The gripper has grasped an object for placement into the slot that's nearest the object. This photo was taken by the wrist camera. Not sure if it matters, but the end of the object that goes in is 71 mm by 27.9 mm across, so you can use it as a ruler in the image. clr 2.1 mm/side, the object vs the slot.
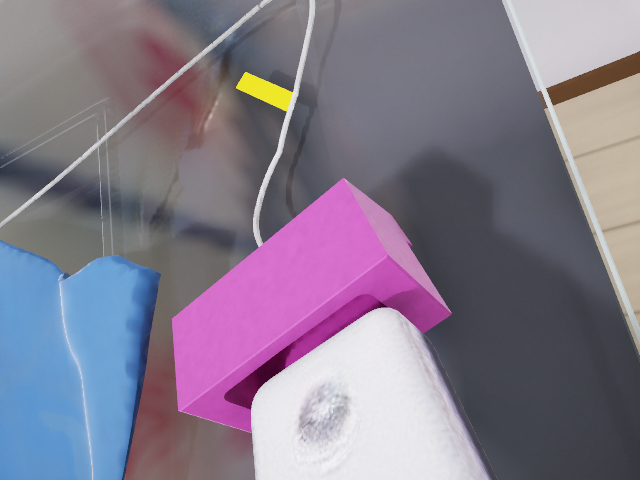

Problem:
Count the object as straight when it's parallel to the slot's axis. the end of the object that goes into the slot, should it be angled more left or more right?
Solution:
left

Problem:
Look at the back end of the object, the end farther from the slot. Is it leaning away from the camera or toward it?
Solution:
Toward it

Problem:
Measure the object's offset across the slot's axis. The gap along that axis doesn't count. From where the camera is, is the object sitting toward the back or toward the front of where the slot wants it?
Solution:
front

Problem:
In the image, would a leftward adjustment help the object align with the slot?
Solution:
Yes

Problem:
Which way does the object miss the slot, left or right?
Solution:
right
